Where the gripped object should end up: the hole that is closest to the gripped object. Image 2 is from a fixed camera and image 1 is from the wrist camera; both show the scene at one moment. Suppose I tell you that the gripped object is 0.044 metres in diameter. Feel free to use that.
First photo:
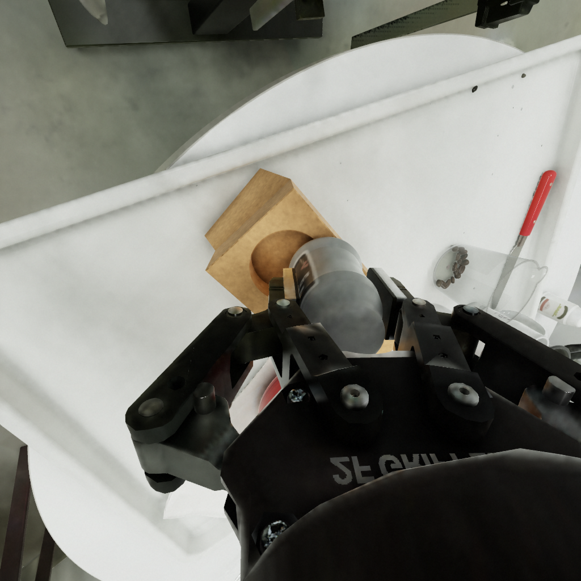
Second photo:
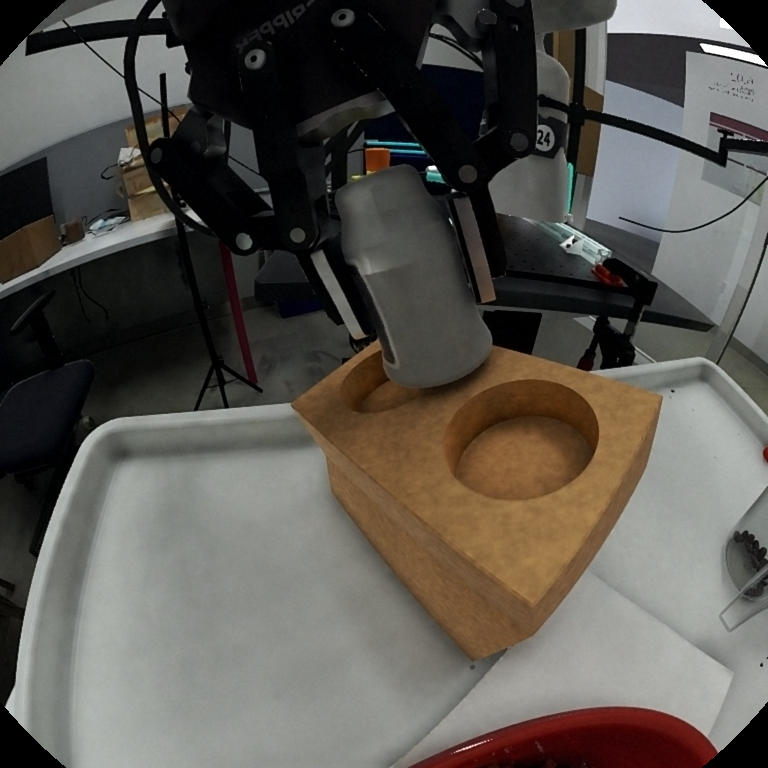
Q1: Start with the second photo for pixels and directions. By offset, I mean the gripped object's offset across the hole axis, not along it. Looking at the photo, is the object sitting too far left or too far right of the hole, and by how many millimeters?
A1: Too far right, 21 mm

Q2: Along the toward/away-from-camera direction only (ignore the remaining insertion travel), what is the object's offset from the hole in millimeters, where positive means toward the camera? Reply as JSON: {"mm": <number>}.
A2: {"mm": 6}
